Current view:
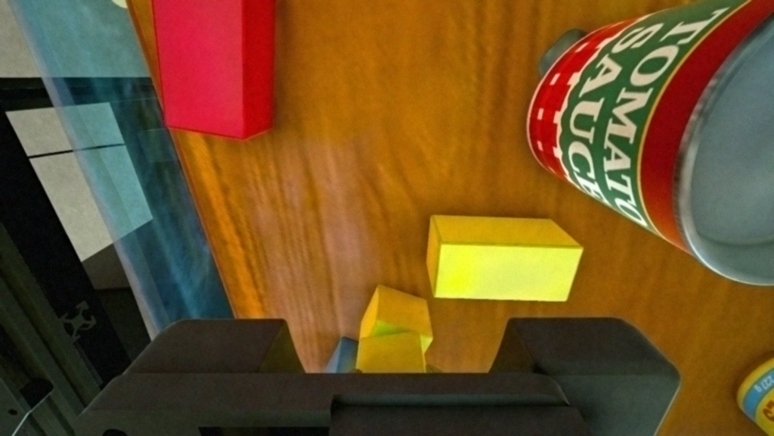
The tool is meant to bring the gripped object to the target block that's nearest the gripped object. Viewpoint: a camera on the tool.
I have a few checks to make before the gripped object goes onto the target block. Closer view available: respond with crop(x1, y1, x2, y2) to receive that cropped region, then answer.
crop(310, 286, 460, 436)
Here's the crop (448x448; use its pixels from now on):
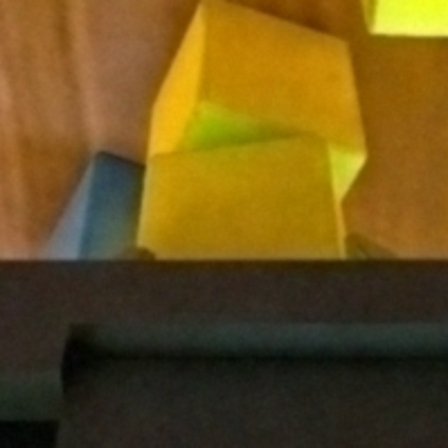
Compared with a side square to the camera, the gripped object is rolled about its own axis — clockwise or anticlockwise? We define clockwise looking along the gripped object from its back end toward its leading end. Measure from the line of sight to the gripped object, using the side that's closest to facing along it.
anticlockwise
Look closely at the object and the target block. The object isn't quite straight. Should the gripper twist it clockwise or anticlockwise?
clockwise
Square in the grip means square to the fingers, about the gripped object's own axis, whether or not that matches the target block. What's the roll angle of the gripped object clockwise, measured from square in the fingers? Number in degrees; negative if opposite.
-9
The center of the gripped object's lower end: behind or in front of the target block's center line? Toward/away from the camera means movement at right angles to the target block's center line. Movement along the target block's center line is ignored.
behind
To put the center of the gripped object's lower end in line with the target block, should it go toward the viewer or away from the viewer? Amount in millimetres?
toward, 2.6 mm
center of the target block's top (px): (251, 193)
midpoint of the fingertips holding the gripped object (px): (249, 257)
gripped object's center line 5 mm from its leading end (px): (253, 236)
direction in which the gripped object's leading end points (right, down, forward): [0.02, -0.42, 0.91]
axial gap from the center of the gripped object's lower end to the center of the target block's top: 1.1 mm
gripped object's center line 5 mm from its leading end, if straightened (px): (253, 236)
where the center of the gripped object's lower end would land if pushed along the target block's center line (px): (252, 205)
